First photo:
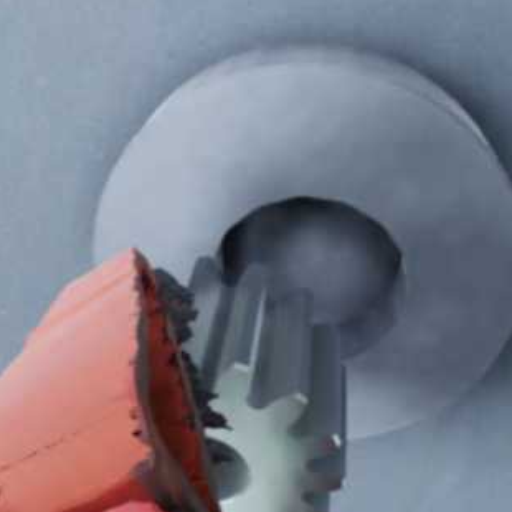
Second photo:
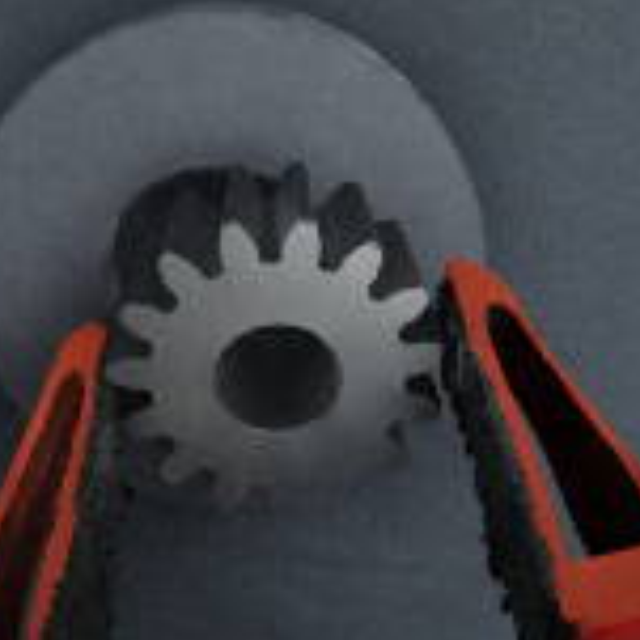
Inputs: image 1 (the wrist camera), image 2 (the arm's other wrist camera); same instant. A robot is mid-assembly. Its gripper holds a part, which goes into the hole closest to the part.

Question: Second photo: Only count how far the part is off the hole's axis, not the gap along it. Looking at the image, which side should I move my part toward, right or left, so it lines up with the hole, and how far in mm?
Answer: Left, 9 mm
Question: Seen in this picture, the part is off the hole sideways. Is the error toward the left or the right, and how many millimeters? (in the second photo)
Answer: Toward the right, 9 mm
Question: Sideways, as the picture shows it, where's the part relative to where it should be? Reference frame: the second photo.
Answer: Too far right
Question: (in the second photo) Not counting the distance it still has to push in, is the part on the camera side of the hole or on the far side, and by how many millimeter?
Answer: On the camera side, 11 mm.
